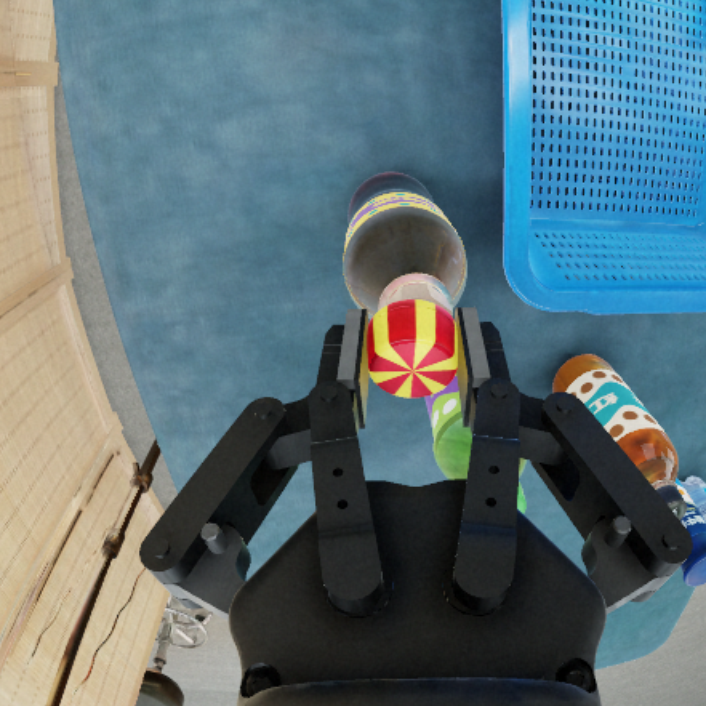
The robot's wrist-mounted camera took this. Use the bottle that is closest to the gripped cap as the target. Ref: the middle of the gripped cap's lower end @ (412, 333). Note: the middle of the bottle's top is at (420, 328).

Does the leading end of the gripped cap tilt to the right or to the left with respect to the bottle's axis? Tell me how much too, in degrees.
7 degrees right
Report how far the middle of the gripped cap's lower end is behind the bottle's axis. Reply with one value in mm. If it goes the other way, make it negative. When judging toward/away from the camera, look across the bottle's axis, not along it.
-3.0
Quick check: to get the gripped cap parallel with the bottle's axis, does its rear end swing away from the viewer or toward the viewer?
toward
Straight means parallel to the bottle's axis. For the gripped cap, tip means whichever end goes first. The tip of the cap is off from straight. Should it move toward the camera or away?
away
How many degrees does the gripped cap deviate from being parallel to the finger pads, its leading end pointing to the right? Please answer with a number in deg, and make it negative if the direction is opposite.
0
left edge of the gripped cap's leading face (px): (368, 339)
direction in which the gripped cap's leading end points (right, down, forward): [0.01, -0.73, 0.69]
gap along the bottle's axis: 9.3 mm
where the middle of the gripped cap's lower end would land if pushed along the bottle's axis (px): (410, 323)
